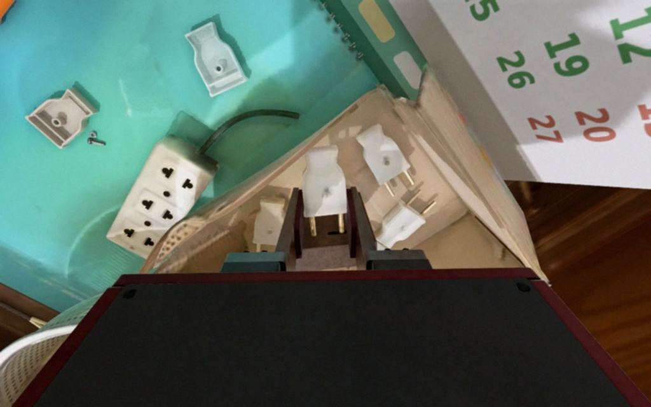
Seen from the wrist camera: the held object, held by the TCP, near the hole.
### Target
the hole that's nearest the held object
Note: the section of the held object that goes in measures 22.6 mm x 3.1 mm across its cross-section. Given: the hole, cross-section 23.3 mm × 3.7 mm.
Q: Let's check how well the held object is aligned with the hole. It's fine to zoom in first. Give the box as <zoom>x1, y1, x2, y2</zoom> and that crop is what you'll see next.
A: <zoom>270, 120, 410, 260</zoom>
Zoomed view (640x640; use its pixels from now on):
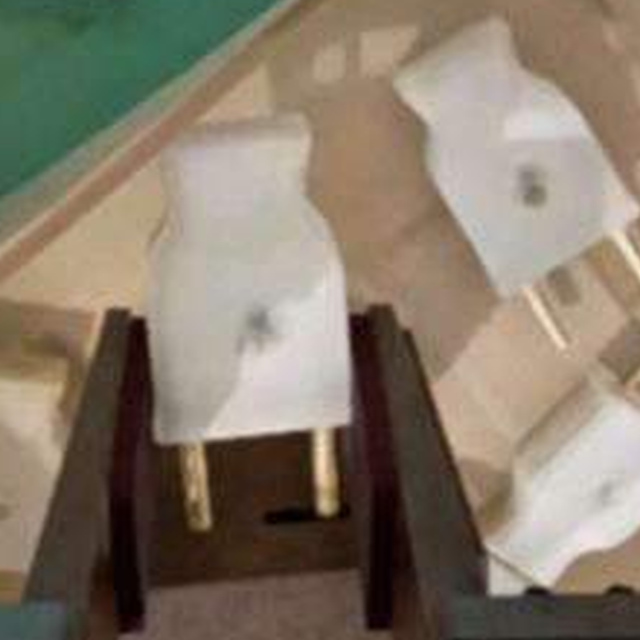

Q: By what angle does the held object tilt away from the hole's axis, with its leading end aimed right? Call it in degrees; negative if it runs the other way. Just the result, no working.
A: 0

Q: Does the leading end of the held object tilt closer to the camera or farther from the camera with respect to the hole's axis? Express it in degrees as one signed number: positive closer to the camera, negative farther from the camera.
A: 1

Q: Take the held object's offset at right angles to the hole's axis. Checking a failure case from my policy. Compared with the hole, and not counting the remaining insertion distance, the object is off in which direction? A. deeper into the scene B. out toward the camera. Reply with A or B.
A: B

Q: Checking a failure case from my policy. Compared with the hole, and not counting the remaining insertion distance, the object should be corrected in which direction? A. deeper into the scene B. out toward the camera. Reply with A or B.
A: A

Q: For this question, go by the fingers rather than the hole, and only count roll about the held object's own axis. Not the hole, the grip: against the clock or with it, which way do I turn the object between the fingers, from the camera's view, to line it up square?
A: with

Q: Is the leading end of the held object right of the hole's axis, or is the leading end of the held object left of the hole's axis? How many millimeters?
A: 11 mm left

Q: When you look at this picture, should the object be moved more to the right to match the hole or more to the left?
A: right

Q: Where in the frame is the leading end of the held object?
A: (264, 518)

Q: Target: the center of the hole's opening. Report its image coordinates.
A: (337, 512)

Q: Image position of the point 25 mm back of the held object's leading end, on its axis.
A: (249, 370)

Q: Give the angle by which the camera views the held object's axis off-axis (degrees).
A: 57

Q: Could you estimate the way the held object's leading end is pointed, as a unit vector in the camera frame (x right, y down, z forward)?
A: [0.09, 0.89, 0.45]

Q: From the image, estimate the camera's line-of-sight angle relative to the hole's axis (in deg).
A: 56

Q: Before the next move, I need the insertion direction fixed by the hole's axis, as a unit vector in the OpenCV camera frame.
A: [0.08, 0.88, 0.47]

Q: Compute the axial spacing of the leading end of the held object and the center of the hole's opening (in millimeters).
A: 2

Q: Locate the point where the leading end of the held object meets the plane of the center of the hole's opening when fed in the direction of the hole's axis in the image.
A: (265, 528)
